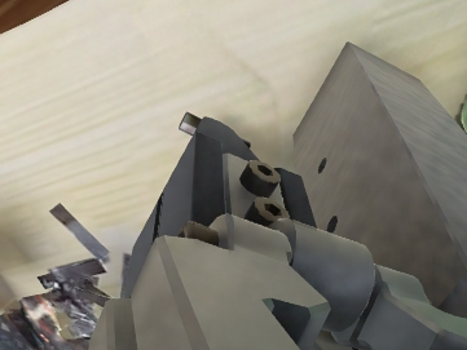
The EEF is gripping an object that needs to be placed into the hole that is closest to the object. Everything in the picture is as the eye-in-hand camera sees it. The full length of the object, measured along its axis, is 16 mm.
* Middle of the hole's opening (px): (331,225)
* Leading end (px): (246,151)
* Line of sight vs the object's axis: 78°
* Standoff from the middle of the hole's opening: 25 mm
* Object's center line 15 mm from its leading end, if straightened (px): (188,122)
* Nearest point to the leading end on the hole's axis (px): (234,181)
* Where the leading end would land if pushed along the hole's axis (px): (340,195)

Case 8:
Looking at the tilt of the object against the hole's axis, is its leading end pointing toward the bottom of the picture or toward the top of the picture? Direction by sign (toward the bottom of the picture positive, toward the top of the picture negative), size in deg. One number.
0

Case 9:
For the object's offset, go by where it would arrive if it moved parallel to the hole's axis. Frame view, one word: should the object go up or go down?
down

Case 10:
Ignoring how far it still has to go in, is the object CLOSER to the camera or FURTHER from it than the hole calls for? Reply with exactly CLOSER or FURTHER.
FURTHER

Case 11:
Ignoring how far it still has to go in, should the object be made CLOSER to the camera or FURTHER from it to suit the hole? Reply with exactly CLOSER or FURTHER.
CLOSER
